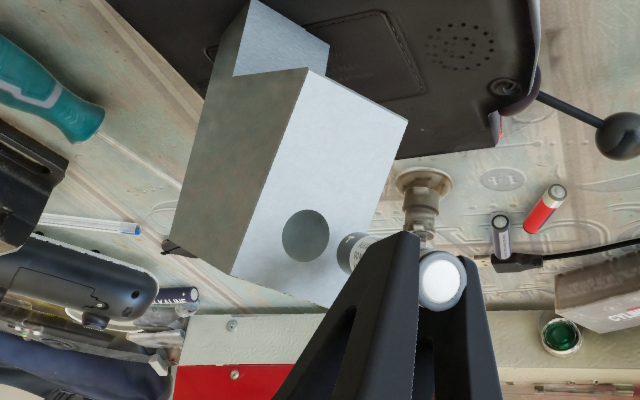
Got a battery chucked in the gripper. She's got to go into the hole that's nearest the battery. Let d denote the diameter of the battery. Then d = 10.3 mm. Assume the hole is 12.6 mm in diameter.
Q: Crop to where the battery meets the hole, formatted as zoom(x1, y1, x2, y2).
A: zoom(270, 180, 430, 340)
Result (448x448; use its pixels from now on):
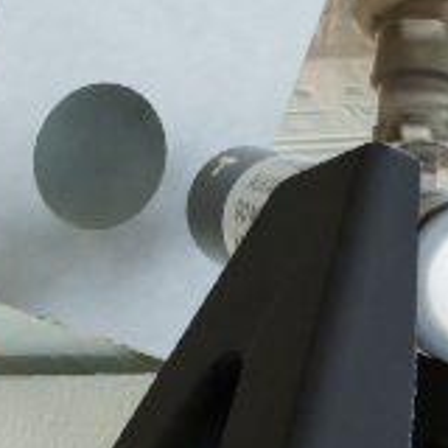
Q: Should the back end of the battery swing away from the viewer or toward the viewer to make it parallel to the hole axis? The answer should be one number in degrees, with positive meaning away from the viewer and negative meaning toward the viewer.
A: +13
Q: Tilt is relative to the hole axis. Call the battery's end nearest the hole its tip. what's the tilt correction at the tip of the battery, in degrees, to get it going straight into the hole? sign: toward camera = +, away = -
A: +13°
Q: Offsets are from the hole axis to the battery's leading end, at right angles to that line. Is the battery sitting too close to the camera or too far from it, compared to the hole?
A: Too far
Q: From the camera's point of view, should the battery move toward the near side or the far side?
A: Toward the near side.
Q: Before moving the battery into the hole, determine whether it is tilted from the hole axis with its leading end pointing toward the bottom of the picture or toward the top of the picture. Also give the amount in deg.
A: 0°
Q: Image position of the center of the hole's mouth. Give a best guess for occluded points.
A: (101, 156)
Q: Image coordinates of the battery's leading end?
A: (238, 205)
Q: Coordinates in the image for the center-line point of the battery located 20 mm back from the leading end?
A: (329, 235)
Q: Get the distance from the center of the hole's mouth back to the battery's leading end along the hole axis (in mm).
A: 9.3 mm
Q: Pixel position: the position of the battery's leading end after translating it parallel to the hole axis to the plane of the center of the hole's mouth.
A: (183, 186)
